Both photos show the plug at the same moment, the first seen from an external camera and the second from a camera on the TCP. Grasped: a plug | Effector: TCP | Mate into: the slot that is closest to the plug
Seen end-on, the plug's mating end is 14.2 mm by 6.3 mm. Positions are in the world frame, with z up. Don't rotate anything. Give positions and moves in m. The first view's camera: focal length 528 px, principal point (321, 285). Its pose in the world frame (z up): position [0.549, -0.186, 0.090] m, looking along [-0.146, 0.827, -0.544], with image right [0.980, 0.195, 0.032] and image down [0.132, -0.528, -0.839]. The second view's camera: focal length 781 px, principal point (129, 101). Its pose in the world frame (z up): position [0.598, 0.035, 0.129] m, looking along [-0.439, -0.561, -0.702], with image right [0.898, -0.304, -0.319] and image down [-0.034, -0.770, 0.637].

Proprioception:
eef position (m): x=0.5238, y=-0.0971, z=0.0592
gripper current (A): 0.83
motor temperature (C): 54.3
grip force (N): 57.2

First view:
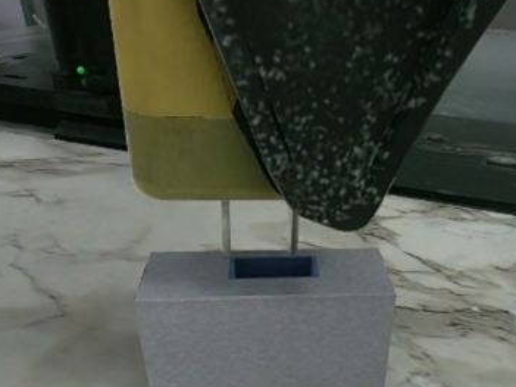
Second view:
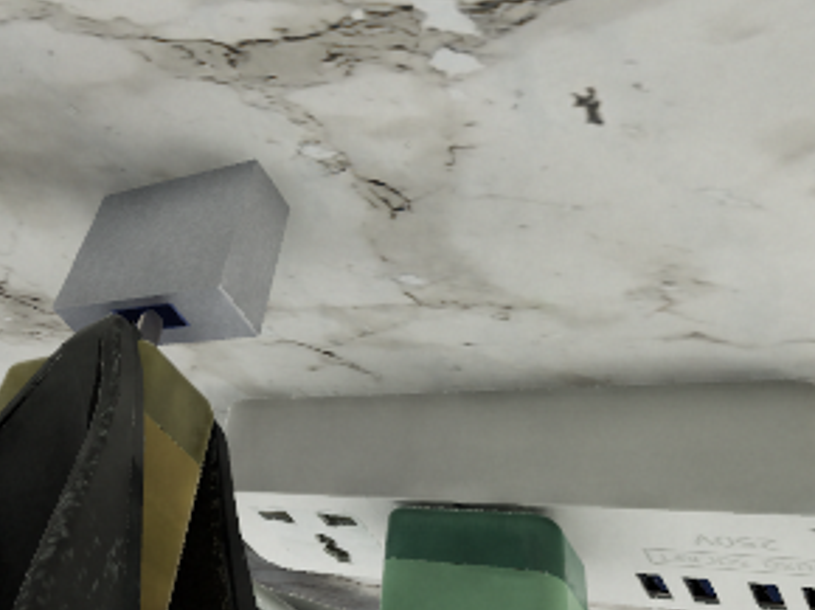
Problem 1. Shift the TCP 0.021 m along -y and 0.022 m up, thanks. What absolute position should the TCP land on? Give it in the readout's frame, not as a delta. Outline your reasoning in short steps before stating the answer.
Now at x=0.5238, y=-0.0971, z=0.0592
Move by x=0.0000, y=-0.0210, z=0.0220
x: 0.5238 + 0.0000 = 0.5238
y: -0.0971 - 0.0210 = -0.1181
z: 0.0592 + 0.0220 = 0.0812
Answer: x=0.5238, y=-0.1181, z=0.0812

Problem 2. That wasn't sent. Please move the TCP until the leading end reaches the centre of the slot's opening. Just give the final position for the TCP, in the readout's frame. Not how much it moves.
x=0.5270, y=-0.0986, z=0.0576
